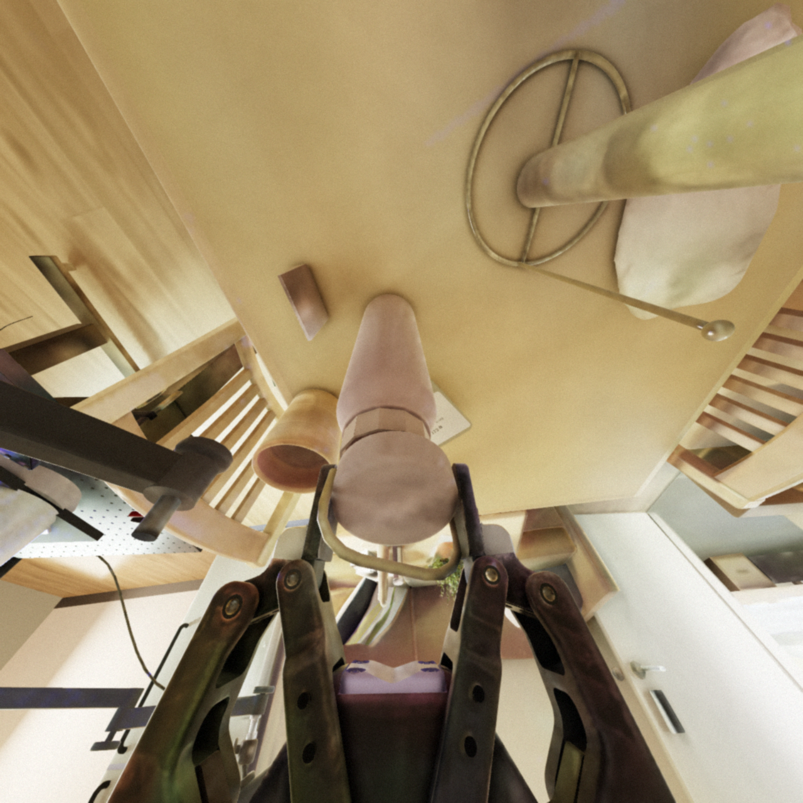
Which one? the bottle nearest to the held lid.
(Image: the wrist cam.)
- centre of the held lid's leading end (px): x=394, y=477
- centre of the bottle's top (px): x=386, y=463
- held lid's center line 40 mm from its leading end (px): x=393, y=556
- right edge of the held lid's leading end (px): x=451, y=477
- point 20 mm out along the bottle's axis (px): x=385, y=495
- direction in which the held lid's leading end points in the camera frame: [-0.02, -0.47, 0.88]
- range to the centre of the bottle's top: 14.2 cm
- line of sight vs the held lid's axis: 45°
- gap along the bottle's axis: 11.5 mm
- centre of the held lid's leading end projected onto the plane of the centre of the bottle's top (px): x=394, y=460
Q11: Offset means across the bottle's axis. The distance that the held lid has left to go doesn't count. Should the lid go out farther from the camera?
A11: Yes
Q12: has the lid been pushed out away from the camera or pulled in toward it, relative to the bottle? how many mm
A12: pulled in toward the camera, 2.8 mm
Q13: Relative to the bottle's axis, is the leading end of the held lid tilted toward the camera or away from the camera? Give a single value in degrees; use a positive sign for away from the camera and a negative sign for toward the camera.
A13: 9
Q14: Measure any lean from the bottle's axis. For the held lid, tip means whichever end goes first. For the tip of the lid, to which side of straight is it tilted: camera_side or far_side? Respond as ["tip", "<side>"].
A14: ["tip", "far_side"]
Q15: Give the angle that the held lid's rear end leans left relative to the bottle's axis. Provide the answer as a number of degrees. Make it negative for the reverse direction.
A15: 1
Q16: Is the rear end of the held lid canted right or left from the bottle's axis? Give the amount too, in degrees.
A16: left, 1°
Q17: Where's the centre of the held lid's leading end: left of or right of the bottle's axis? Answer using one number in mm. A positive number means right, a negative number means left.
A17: 4.7
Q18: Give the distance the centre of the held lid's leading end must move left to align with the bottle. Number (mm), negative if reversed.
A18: 4.7
